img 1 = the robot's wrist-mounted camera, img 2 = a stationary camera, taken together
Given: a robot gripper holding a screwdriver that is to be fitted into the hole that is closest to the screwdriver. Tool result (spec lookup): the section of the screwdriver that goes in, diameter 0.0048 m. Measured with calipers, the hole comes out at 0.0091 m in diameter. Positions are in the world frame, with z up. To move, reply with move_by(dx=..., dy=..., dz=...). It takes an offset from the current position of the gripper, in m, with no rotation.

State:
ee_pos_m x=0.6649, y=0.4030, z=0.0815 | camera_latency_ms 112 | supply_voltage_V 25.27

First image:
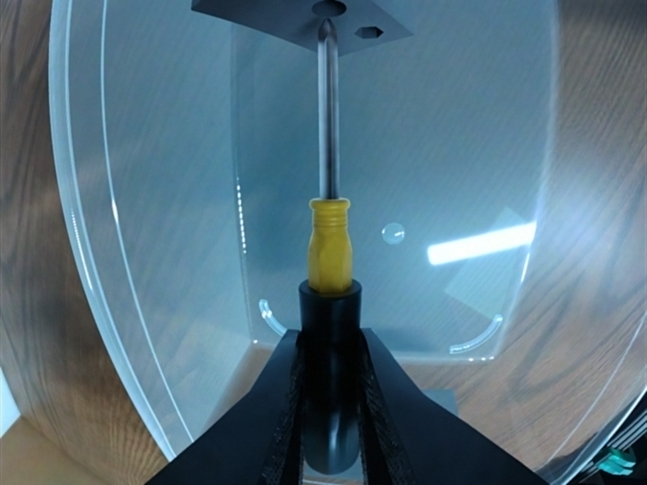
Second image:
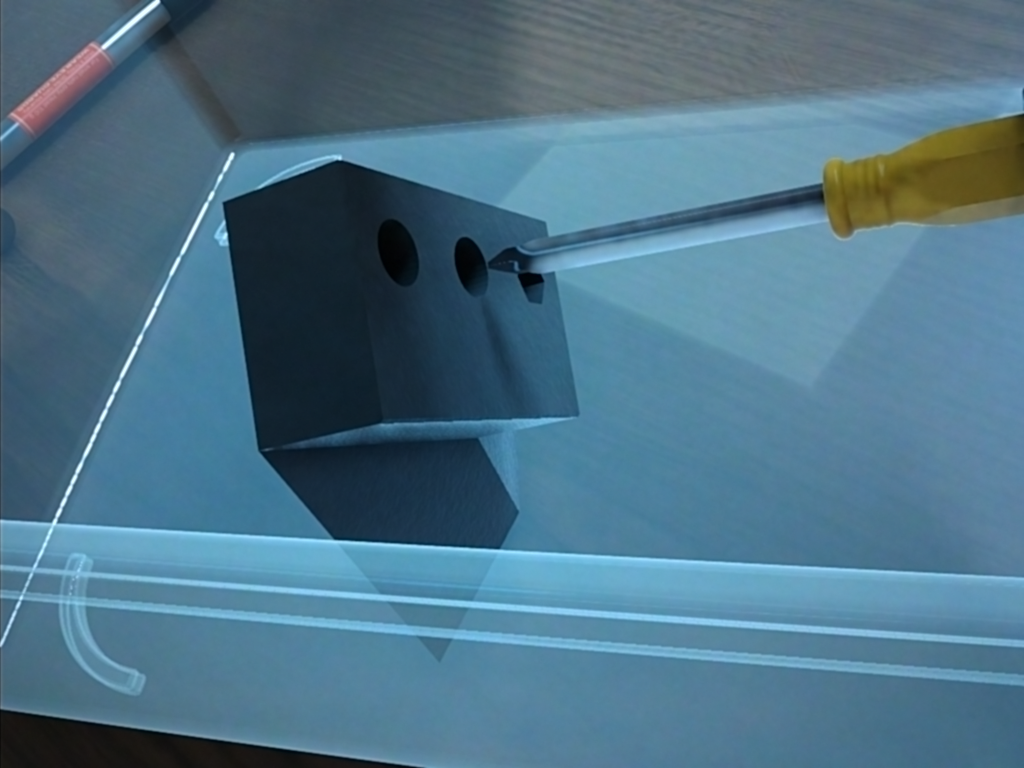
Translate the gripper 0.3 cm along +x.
move_by(dx=0.0030, dy=0.0000, dz=0.0000)
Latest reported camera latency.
112 ms
